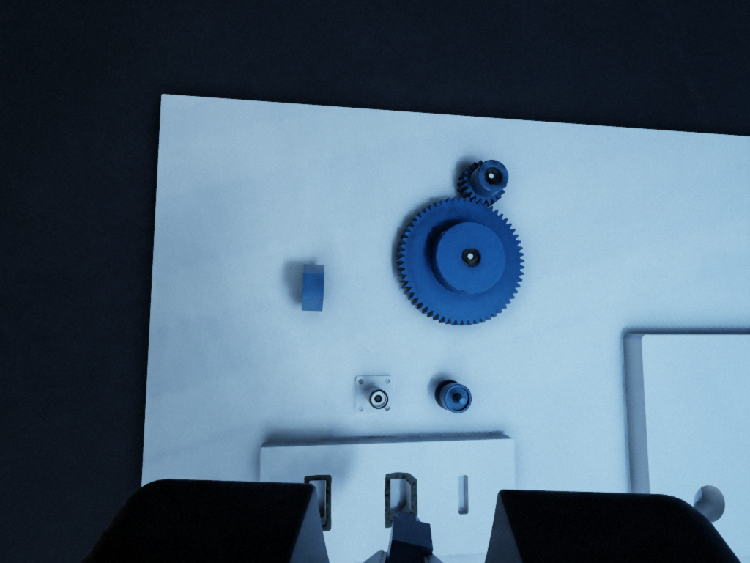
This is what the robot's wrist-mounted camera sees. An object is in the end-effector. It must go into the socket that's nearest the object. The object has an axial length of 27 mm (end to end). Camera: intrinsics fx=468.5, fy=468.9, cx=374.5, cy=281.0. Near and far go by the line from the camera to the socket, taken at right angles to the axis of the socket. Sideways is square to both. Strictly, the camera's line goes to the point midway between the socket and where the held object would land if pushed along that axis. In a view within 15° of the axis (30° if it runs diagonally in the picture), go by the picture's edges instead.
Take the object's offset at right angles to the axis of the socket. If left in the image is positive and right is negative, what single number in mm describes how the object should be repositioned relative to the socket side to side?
-5.1 mm

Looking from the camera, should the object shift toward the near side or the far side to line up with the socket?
Far side

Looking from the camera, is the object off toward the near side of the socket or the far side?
Near side

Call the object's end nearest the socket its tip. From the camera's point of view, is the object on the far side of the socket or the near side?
The near side

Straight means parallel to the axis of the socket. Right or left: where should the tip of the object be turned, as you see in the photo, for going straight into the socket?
left
